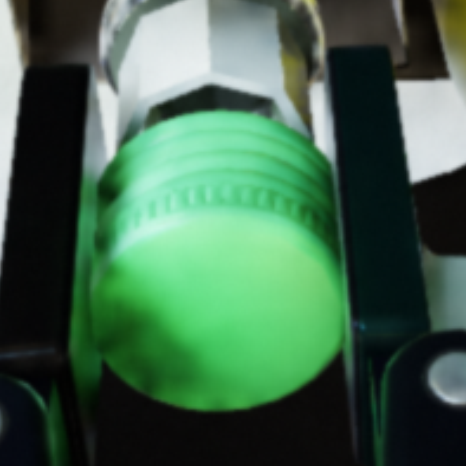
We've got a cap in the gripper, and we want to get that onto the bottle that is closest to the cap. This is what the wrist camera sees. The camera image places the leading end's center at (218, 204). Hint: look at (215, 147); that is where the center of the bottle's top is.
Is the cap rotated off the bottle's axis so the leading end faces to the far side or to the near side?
far side
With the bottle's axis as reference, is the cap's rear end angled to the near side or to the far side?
near side
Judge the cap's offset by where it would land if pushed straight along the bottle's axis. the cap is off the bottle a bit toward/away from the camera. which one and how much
away, 4 mm
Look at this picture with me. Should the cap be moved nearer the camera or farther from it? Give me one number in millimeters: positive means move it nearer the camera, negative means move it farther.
+4 mm
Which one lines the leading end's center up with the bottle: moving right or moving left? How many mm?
0 mm
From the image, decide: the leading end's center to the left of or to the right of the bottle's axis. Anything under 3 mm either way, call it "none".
none
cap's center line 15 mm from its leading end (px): (221, 304)
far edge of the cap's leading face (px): (222, 299)
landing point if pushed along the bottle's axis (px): (217, 176)
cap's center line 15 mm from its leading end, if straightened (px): (223, 315)
